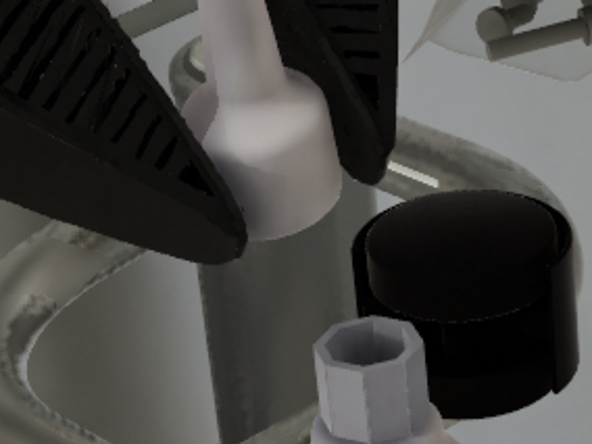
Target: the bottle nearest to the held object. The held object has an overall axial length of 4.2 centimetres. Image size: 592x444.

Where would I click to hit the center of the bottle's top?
(367, 343)
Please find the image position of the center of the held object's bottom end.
(268, 197)
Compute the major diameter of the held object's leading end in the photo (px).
151 px
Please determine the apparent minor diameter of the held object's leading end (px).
91 px
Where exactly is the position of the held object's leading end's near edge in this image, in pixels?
(273, 243)
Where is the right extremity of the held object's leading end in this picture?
(343, 185)
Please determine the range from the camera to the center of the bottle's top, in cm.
37.8 cm
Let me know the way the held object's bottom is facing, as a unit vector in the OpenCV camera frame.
[0.15, 0.72, 0.68]
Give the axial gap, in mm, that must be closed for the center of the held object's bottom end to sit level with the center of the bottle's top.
24.8 mm
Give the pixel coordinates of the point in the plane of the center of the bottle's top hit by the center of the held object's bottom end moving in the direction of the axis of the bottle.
(288, 363)
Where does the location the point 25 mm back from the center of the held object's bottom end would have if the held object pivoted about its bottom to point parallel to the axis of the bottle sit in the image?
(246, 16)
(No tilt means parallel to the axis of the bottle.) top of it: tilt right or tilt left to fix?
right
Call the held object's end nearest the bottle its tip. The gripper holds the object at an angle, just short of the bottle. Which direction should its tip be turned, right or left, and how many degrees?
Left, 3 degrees
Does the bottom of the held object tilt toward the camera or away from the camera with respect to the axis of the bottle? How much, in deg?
Away, 10°
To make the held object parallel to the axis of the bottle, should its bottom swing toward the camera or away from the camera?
Toward
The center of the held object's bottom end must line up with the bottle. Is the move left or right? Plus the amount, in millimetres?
Right, 10.8 mm
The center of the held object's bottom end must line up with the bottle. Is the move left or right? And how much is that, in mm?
Right, 10.8 mm
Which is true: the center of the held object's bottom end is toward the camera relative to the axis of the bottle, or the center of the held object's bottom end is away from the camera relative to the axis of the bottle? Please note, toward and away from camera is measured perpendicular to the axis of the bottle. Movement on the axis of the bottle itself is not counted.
Toward
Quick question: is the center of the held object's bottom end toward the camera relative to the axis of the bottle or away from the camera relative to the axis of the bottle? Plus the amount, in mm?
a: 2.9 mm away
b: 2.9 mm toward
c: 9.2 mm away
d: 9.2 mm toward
b
